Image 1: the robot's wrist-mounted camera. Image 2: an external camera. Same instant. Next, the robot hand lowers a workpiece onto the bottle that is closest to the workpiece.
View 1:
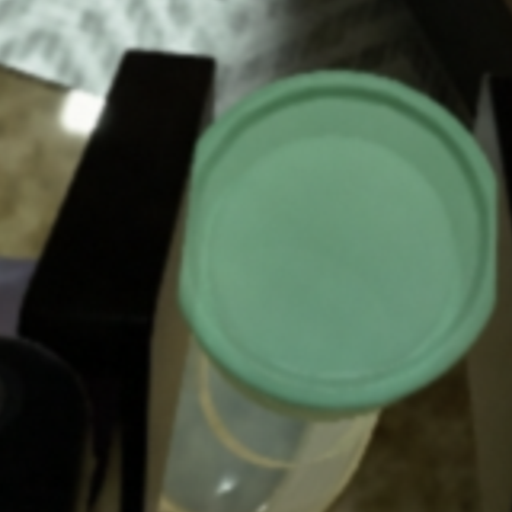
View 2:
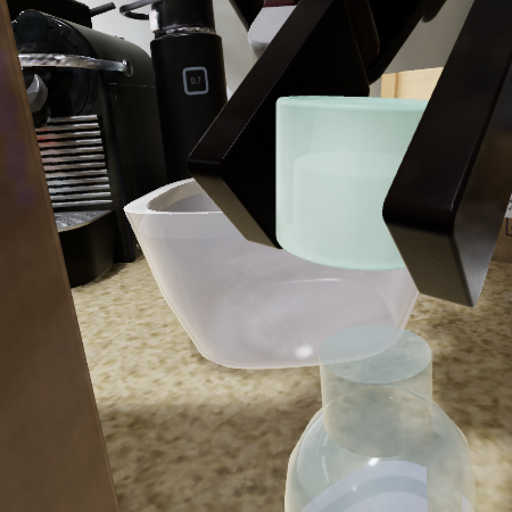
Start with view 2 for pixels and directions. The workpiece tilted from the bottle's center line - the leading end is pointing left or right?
Left

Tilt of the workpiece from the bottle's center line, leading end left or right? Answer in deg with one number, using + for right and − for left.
-6

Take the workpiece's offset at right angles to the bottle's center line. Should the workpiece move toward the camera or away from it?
away

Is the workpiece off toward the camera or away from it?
toward

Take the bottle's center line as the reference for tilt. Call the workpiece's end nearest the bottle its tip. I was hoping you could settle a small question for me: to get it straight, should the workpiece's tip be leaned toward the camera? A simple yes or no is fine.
Yes

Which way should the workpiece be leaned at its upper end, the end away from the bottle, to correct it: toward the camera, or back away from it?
Back away from it

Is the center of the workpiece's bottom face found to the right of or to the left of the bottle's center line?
Left
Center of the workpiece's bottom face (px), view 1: (325, 278)
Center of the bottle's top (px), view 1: (298, 367)
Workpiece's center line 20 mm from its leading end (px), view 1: (339, 231)
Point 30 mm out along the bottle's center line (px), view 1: (351, 329)
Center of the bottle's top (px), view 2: (374, 350)
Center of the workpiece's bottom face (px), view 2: (357, 240)
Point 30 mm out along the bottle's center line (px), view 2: (366, 176)
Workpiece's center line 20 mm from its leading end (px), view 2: (366, 103)
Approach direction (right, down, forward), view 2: [0.07, 0.97, 0.22]
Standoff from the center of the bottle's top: 21.3 mm
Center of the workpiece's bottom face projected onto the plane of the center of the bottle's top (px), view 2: (364, 368)
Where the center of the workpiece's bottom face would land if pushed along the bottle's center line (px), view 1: (293, 313)
